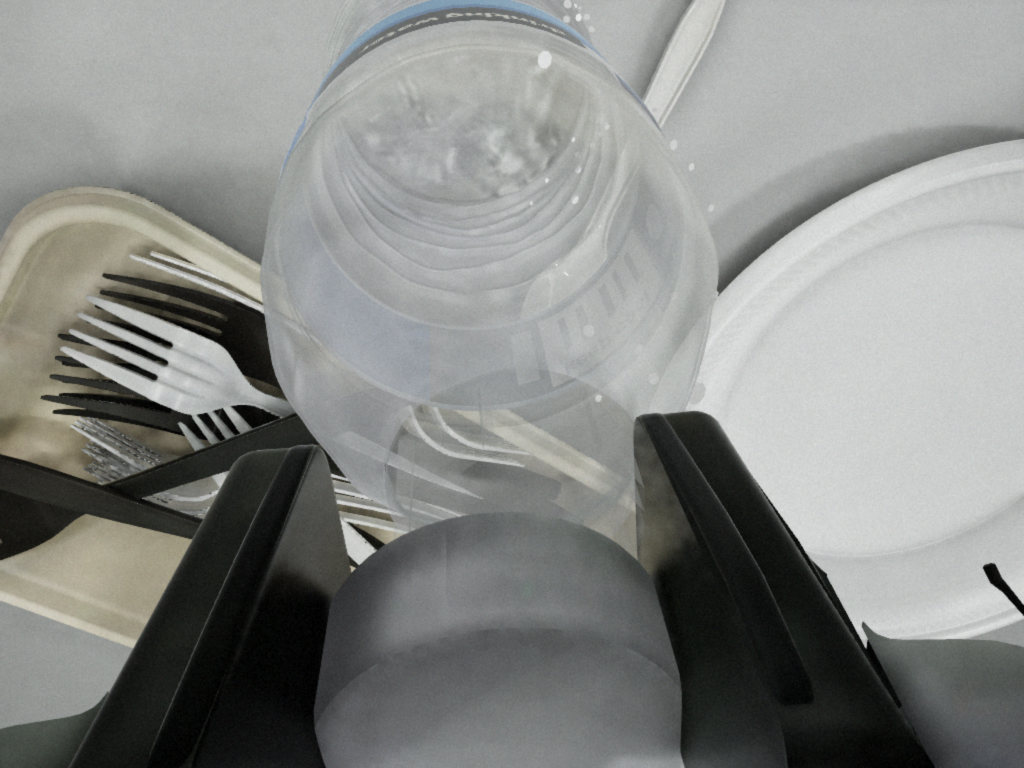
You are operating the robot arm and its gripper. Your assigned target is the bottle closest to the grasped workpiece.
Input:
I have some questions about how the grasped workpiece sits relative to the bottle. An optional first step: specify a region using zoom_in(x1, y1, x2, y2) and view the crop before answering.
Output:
zoom_in(270, 238, 800, 768)
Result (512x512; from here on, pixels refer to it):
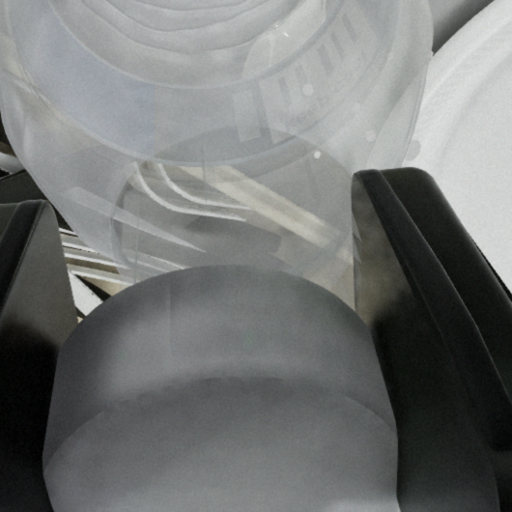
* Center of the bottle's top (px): [244, 298]
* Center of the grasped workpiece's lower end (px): [217, 380]
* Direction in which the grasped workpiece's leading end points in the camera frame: [-0.08, -0.55, 0.83]
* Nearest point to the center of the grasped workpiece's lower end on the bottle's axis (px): [247, 319]
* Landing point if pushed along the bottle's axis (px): [215, 358]
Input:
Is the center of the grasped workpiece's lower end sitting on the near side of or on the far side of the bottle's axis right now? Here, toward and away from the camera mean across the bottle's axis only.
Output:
Far side
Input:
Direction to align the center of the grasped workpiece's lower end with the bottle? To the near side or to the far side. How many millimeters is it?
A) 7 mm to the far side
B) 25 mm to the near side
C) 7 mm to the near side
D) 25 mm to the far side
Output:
C
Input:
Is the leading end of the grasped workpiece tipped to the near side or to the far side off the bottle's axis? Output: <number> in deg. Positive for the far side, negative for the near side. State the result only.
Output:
0
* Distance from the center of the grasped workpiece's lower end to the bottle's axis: 8 mm
